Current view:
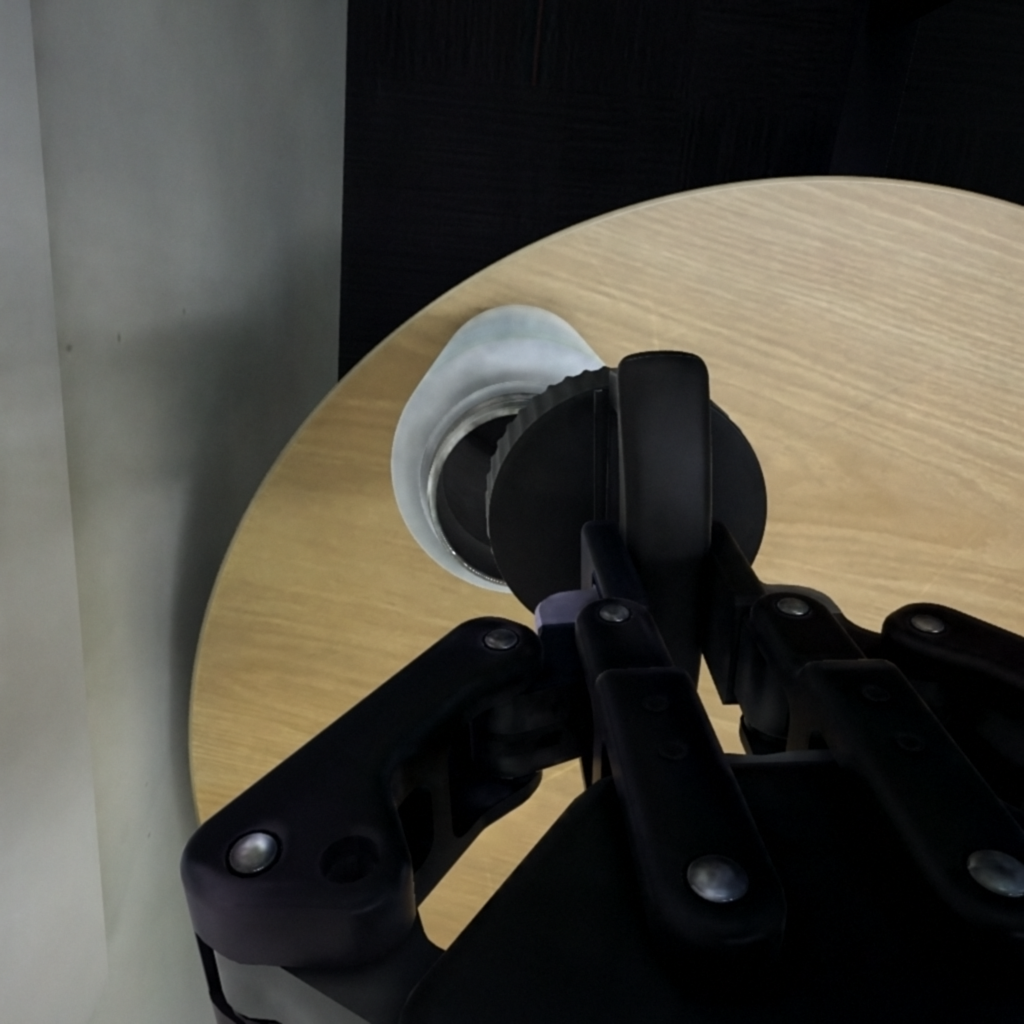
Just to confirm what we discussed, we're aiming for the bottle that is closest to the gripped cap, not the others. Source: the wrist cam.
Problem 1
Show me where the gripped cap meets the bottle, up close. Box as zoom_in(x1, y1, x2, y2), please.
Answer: zoom_in(300, 260, 860, 820)
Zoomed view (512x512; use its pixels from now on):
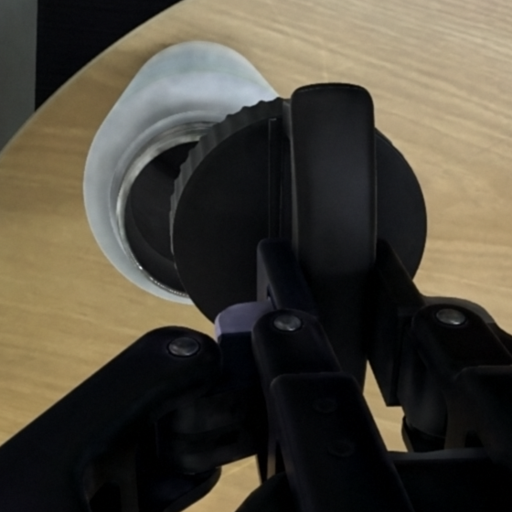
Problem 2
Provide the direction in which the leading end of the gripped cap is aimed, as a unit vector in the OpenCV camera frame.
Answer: [-0.03, -0.35, 0.94]
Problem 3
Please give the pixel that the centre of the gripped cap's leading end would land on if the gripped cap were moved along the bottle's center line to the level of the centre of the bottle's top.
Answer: [277, 189]
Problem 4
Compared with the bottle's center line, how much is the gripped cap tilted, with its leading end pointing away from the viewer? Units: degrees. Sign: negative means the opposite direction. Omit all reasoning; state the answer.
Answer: -4
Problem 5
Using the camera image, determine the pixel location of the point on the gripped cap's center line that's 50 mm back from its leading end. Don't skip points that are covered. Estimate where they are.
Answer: [321, 285]
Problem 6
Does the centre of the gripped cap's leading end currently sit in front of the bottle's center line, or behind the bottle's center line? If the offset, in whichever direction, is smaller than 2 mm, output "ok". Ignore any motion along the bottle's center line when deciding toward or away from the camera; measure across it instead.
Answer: in front
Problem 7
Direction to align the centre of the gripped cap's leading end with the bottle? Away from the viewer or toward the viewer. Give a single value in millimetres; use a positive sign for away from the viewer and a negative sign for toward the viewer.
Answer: +4.8
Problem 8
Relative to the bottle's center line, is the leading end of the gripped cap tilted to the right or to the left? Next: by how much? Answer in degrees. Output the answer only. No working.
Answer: left, 1°
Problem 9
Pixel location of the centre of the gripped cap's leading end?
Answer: [288, 213]
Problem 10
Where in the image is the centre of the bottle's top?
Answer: [203, 220]
